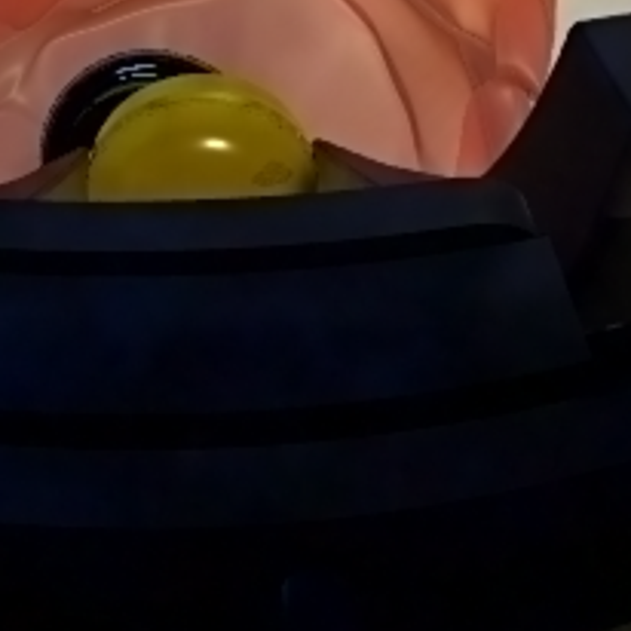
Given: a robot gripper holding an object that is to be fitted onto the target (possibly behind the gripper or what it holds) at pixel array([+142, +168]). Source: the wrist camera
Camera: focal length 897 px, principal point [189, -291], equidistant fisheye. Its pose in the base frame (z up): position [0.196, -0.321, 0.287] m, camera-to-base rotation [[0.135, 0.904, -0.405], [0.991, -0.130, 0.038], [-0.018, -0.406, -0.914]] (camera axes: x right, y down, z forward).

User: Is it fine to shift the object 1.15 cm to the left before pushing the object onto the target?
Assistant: No. Tilt the object's back end 20 deg toward the top of the picture, pivoting on its leading end. Then make that move, and push it straight on.

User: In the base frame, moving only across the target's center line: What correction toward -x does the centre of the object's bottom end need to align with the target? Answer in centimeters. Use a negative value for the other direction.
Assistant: +0.14

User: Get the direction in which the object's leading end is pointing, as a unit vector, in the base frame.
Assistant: [-0.34, 0.03, -0.94]

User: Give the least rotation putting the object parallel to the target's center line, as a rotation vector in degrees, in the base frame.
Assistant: [-1, -20, 0]
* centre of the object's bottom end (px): [202, 174]
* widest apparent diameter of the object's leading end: 223 px
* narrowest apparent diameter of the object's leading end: 191 px
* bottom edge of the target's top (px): [142, 245]
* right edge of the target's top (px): [225, 168]
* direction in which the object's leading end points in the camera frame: [0.00, 0.07, 1.00]

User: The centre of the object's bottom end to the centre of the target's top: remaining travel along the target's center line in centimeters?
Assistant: Hard to tell when looking along the axis: roughly 0.30 to 2.20 cm. A look from the side would settle it.
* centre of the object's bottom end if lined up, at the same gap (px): [137, 174]
